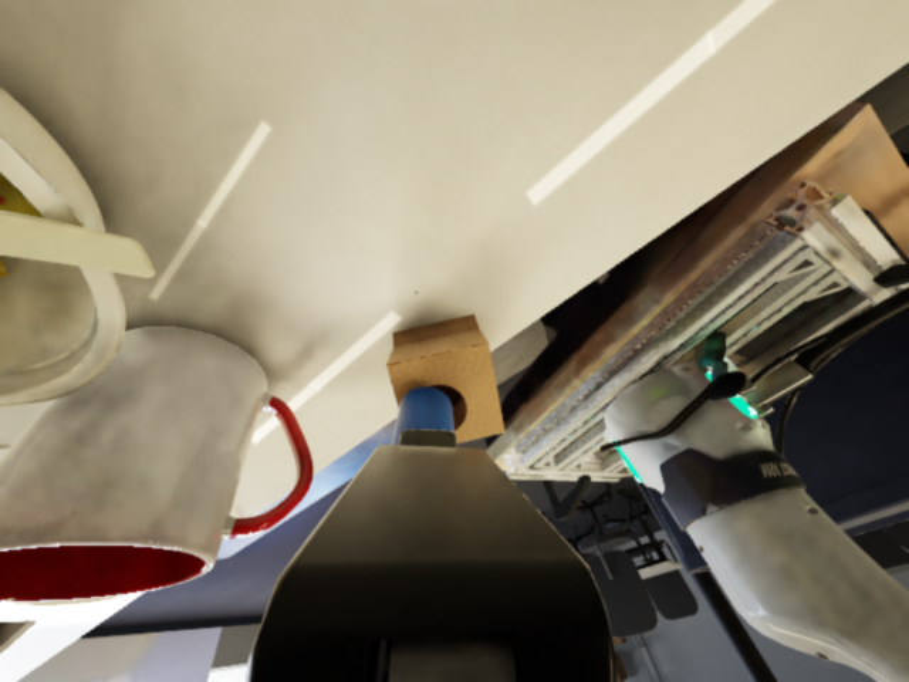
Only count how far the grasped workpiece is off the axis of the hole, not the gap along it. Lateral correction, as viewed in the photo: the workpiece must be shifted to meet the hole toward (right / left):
Right
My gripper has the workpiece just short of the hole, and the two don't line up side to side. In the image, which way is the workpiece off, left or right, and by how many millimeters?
Left, 7.8 mm
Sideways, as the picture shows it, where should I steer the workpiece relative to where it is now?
Further right
